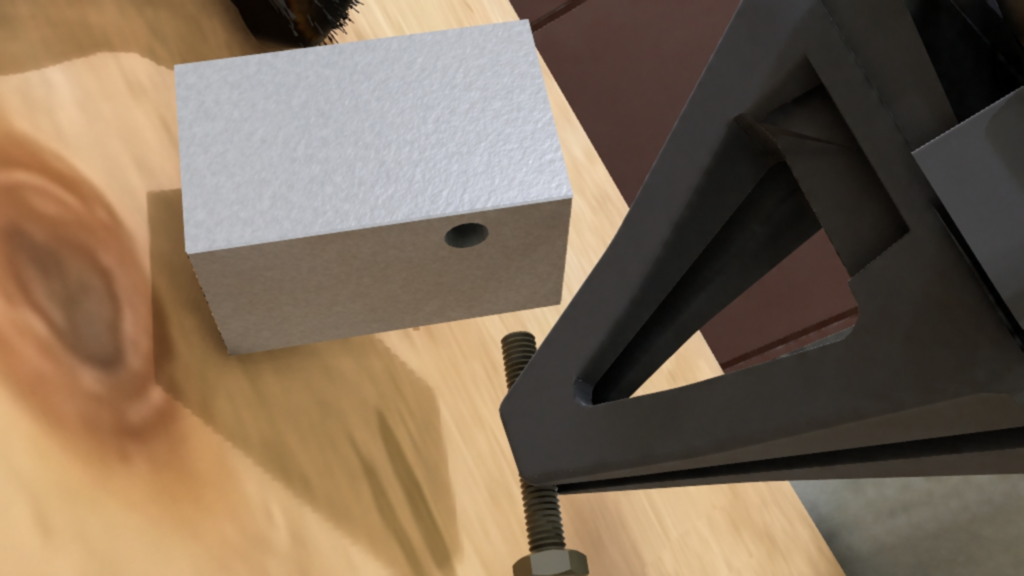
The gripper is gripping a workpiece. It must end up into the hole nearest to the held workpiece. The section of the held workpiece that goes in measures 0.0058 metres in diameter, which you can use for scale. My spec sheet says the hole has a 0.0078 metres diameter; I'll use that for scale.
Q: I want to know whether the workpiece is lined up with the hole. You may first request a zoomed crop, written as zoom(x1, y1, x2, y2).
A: zoom(370, 170, 600, 400)
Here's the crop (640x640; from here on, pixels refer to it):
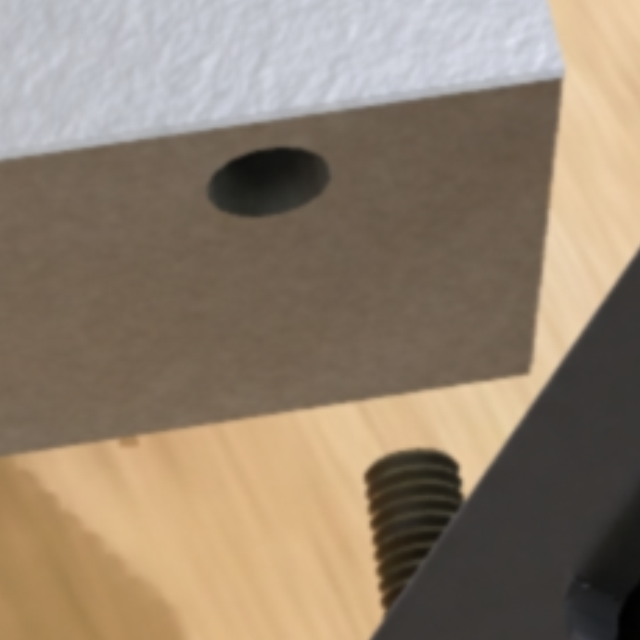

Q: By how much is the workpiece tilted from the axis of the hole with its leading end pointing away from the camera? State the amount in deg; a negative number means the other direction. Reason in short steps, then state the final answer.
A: If it were straight, the workpiece would be seen about 63° from end-on
It's seen about 66° from end-on
Its rear end leans 66 - 63 = 3° away from the camera, so its leading end points towards the camera
Final answer: -3

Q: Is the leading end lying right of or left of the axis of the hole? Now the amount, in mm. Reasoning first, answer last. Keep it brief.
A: Leading end at (410, 466), hole at (269, 182)
Gap along the axis ≈ 21.4 mm
Pushed straight in, it lands at (347, 168)
Its miss has a component of 79.5 px right
Scale that way ≈ 15.89 px/mm
Offset = 79.5 / 15.89 = 5.0 mm
Final answer: 5.0 mm right
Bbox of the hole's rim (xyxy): [207, 147, 330, 216]
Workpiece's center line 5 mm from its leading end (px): (421, 543)
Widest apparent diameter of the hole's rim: 127 px
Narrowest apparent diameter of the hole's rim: 66 px
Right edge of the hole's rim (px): (331, 169)
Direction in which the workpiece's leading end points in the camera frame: [-0.13, -0.89, 0.44]
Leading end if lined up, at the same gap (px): (328, 481)
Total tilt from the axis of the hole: 5°
